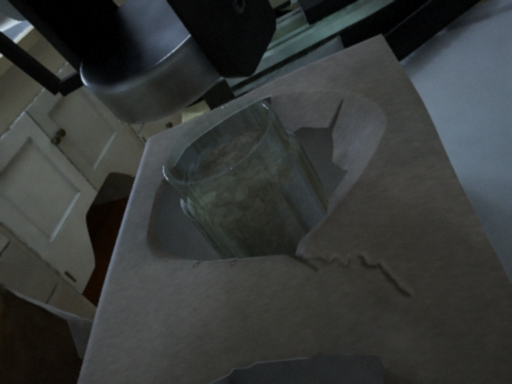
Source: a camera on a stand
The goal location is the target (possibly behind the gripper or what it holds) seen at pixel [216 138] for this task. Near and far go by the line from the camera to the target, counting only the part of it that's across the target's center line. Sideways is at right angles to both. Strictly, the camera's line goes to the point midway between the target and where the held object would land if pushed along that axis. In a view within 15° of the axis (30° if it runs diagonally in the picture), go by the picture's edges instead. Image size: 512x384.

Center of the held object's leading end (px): x=175, y=61
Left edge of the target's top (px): x=162, y=174
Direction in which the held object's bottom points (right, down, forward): [0.46, 0.54, 0.71]
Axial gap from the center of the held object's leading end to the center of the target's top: 26 mm
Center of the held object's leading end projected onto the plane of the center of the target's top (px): x=222, y=132
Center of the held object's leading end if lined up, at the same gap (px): x=169, y=67

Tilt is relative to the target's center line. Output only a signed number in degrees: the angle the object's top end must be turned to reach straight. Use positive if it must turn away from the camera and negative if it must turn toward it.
10

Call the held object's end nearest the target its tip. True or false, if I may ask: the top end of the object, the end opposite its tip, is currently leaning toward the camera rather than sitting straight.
True

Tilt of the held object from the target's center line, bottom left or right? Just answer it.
Right

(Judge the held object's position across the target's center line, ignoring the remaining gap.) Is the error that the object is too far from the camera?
Yes

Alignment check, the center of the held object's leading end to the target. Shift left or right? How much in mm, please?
Left, 2 mm

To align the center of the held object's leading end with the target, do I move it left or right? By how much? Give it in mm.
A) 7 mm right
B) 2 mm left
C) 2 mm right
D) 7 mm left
B
